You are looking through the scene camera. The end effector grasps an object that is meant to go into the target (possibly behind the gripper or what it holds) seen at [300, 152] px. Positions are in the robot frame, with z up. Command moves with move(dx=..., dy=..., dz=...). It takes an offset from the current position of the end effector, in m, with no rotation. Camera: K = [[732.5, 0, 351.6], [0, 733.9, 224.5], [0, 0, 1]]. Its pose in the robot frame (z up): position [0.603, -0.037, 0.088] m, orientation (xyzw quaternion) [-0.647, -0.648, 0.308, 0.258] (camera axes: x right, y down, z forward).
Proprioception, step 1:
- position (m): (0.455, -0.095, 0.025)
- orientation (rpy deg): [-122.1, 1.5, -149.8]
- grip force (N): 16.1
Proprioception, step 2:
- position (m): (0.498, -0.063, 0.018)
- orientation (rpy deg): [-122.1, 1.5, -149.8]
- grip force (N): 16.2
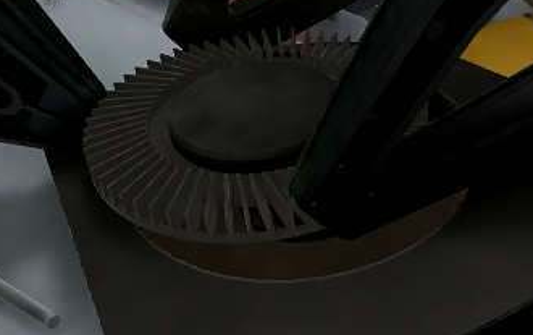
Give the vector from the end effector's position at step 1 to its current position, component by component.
(0.043, 0.032, -0.007)

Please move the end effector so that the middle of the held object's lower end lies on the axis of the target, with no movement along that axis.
move(dx=0.004, dy=0.007, dz=0.000)
